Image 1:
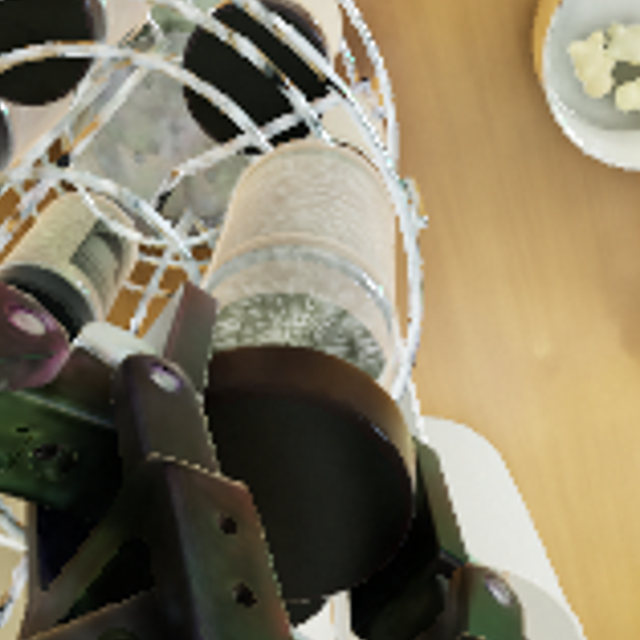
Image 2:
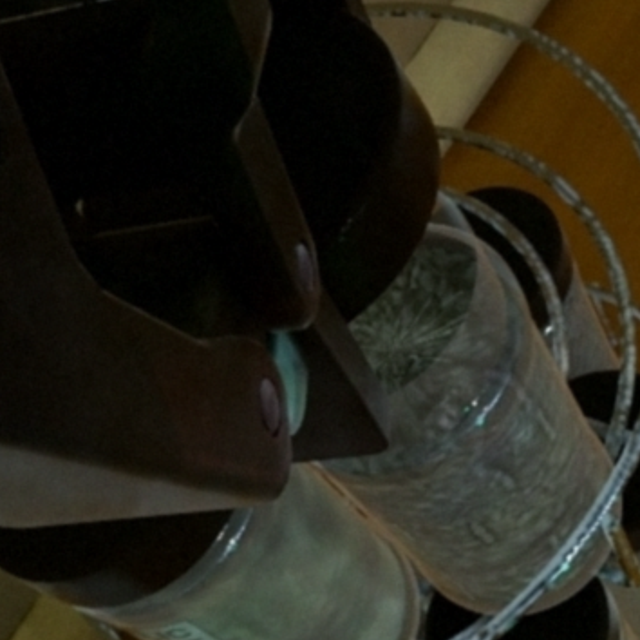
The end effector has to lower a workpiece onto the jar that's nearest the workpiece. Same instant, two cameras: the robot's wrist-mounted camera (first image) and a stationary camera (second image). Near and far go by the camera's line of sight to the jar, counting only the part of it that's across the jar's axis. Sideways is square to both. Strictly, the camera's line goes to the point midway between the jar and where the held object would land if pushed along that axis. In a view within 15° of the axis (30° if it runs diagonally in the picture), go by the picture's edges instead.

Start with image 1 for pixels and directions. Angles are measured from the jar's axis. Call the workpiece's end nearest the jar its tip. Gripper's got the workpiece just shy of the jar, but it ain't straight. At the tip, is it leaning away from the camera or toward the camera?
Toward
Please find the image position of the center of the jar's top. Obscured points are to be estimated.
[291, 350]
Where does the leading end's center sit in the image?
[280, 456]
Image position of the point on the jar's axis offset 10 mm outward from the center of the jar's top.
[287, 375]
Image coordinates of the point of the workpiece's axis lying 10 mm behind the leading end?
[274, 494]
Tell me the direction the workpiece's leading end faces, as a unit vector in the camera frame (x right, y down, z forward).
[0.09, -0.57, 0.82]
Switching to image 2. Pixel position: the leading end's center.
[280, 208]
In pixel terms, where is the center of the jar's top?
[383, 340]
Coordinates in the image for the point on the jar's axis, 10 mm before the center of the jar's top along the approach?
[358, 306]
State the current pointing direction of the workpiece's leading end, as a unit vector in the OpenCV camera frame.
[0.42, 0.36, 0.83]
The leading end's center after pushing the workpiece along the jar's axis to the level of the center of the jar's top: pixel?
[384, 345]
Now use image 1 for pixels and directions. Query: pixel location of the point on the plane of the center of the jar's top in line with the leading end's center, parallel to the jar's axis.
[295, 352]
